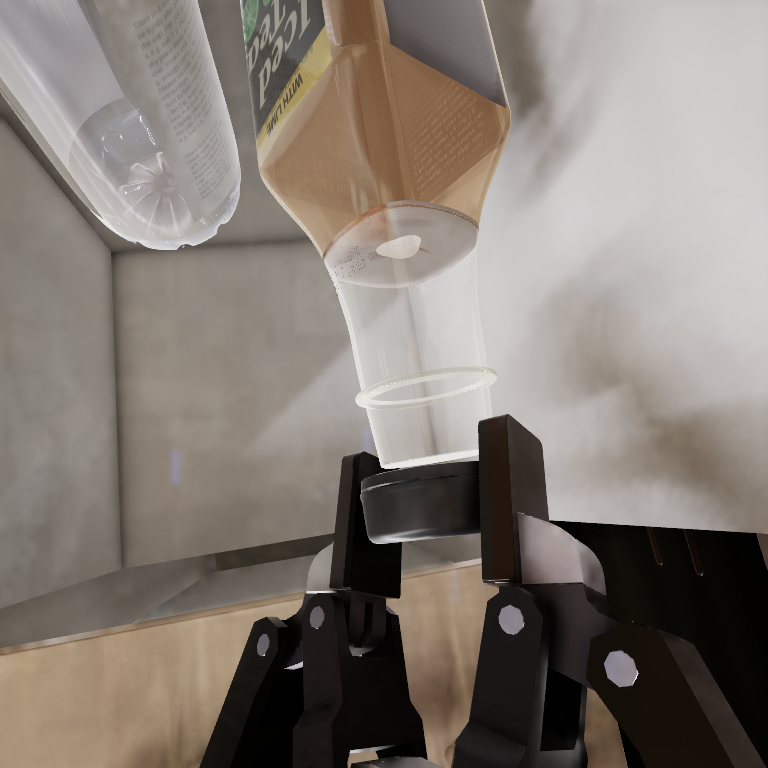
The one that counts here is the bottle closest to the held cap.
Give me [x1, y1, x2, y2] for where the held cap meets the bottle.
[320, 360, 530, 570]
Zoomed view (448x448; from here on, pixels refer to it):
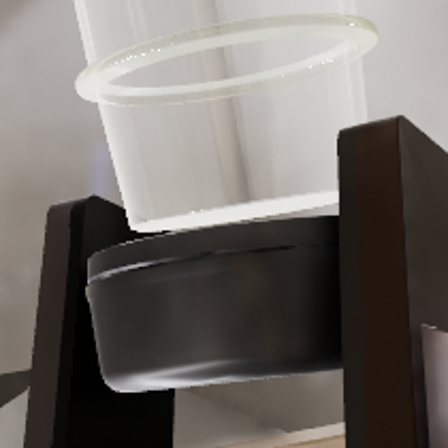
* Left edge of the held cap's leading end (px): [88, 261]
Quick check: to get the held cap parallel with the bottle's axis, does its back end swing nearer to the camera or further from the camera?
Further
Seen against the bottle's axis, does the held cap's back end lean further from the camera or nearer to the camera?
Nearer
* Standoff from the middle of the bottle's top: 3.3 mm
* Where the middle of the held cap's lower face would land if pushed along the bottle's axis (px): [238, 216]
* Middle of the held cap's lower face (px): [243, 242]
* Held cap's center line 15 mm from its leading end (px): [259, 366]
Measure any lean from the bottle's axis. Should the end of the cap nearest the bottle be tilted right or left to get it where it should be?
left
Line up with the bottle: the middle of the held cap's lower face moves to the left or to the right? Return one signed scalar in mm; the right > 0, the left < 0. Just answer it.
1.7
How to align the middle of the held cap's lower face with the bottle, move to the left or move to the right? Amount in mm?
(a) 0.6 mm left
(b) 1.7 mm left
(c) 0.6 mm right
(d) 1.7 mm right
d
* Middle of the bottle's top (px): [251, 213]
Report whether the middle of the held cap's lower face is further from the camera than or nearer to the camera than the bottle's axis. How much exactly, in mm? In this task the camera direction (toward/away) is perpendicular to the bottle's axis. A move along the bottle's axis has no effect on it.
Hard to tell from this view: probably between 3.0 mm nearer and 16.0 mm further. I'd look again from closer, or from another side.
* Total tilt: 5°
